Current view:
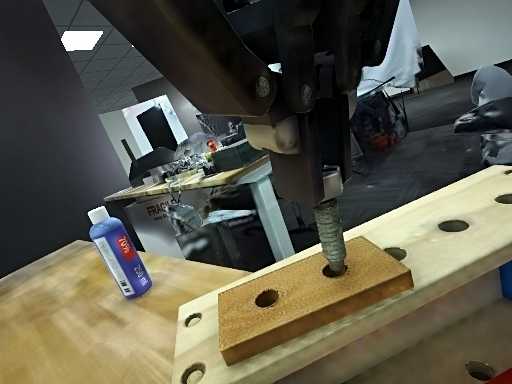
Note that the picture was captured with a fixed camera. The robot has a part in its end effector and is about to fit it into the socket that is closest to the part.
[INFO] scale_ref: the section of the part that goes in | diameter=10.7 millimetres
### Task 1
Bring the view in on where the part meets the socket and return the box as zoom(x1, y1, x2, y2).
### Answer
zoom(250, 200, 380, 330)
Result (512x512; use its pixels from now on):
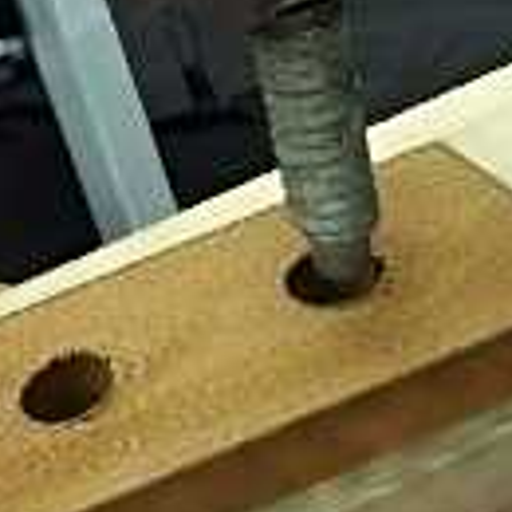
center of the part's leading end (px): x=344, y=264
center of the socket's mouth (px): x=332, y=273
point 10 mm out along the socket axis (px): x=311, y=206
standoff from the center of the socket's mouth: 2 mm
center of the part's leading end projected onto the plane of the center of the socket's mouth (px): x=347, y=274
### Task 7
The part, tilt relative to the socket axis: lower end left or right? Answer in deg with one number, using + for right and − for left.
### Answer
-5
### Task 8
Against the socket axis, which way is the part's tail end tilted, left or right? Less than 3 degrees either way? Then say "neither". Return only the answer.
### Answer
right
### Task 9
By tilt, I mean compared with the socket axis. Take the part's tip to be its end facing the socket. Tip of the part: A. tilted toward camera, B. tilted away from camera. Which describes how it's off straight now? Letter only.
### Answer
B
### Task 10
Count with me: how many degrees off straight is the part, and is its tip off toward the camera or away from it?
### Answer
5 degrees, away from the camera.
